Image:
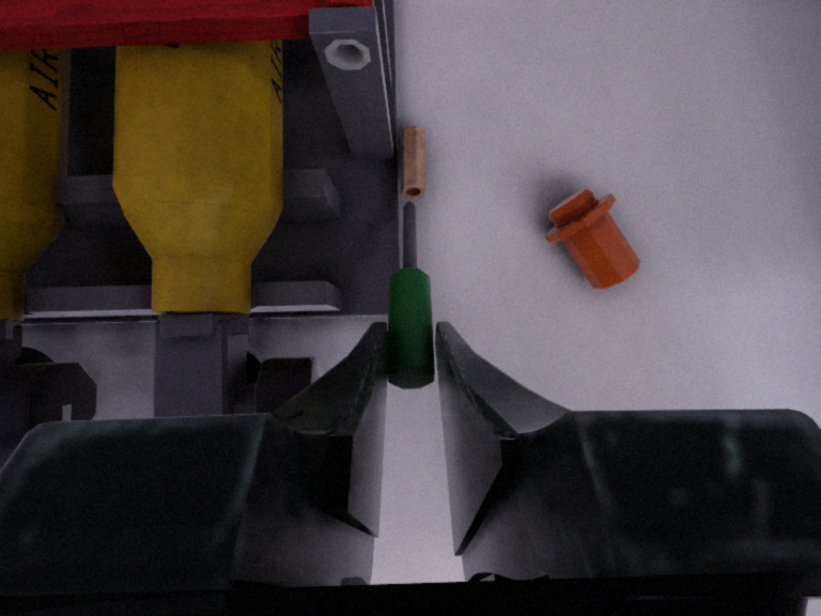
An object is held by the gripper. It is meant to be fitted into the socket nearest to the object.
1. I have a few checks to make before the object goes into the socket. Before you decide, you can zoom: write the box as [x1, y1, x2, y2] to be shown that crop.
[360, 160, 470, 270]
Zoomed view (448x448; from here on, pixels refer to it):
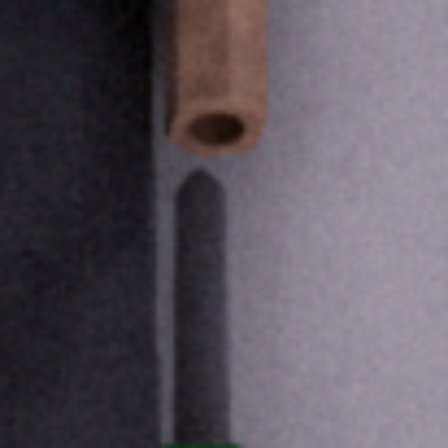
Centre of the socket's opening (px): (216, 129)
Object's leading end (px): (200, 176)
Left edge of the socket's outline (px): (187, 129)
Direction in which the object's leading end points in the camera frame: [-0.01, -0.79, 0.62]
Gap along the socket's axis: 5.0 mm
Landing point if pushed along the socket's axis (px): (200, 138)
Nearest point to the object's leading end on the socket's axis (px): (216, 167)
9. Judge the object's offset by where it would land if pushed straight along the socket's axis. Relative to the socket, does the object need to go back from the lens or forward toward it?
Forward toward the lens, 1.9 mm.
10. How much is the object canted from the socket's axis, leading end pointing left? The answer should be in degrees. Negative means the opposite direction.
0
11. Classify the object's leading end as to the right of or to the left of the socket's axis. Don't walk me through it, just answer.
Left
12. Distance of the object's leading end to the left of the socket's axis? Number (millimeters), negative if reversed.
1.9
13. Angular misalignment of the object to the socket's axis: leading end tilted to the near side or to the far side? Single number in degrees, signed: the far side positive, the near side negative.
21
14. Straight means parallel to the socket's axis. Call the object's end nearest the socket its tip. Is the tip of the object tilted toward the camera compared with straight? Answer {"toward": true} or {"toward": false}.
{"toward": false}
